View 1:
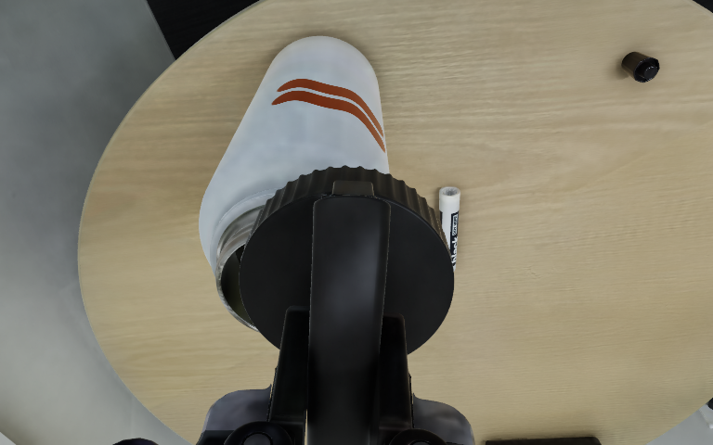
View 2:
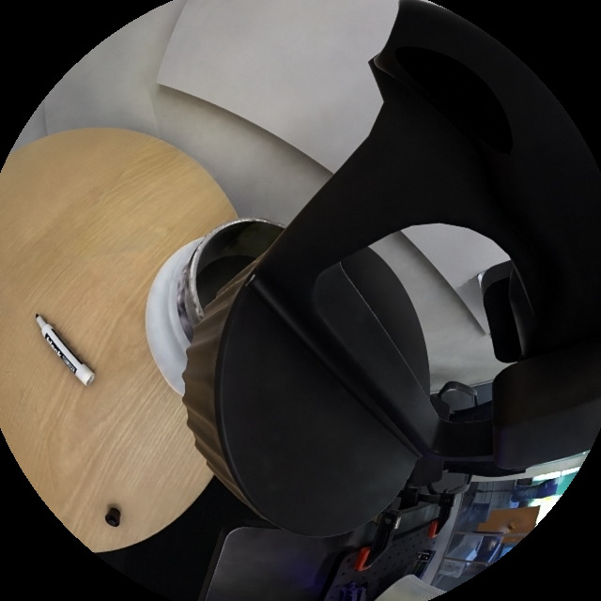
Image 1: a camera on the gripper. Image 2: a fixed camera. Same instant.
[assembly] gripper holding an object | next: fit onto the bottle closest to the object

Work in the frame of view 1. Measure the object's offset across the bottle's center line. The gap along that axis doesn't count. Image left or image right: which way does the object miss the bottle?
Image right

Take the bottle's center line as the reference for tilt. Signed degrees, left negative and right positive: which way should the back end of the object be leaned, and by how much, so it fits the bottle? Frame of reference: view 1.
+2°

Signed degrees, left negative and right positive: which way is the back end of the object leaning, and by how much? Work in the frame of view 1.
-2°

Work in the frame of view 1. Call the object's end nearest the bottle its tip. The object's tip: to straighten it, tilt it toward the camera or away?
Toward, by 8°.

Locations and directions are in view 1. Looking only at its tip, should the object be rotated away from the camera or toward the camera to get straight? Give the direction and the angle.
Toward the camera, 8°

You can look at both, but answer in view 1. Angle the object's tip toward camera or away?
toward

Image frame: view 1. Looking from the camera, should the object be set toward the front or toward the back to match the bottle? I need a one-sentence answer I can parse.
It should be set toward the back.
